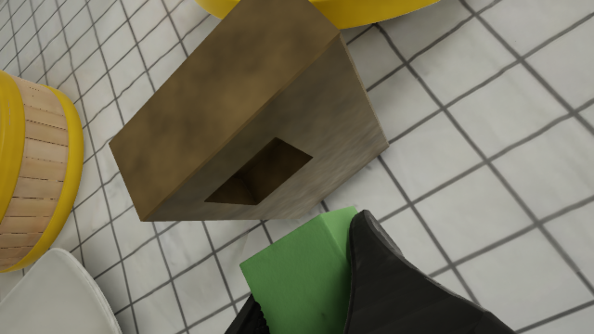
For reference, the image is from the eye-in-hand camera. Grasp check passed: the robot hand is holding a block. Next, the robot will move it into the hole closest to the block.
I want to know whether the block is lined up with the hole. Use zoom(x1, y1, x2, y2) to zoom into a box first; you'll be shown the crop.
zoom(140, 24, 450, 334)
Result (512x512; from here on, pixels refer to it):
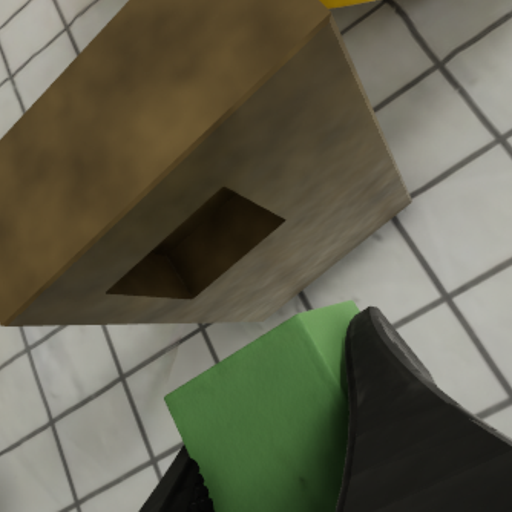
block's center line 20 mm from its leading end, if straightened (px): (321,427)
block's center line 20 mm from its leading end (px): (313,431)
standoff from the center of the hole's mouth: 26 mm
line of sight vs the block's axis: 85°
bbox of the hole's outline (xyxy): [103, 185, 286, 299]
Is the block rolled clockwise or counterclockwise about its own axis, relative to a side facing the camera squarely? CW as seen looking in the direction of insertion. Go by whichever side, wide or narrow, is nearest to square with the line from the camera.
counterclockwise
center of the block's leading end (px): (266,343)
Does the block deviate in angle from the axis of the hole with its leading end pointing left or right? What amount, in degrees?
5° right
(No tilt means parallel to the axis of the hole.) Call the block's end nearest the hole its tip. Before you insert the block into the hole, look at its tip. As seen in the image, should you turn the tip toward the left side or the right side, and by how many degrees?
The left side, 5 degrees
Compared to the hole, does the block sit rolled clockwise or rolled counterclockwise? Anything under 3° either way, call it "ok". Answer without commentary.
counterclockwise
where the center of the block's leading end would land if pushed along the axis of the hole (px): (206,251)
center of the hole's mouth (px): (205,252)
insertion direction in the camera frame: [-0.54, -0.76, 0.37]
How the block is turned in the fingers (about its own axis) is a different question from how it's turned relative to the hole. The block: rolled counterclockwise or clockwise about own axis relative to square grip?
counterclockwise
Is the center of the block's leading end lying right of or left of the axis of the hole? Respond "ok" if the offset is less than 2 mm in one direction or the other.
ok
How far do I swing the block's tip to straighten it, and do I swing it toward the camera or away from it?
6°, away from the camera
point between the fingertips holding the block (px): (308,386)
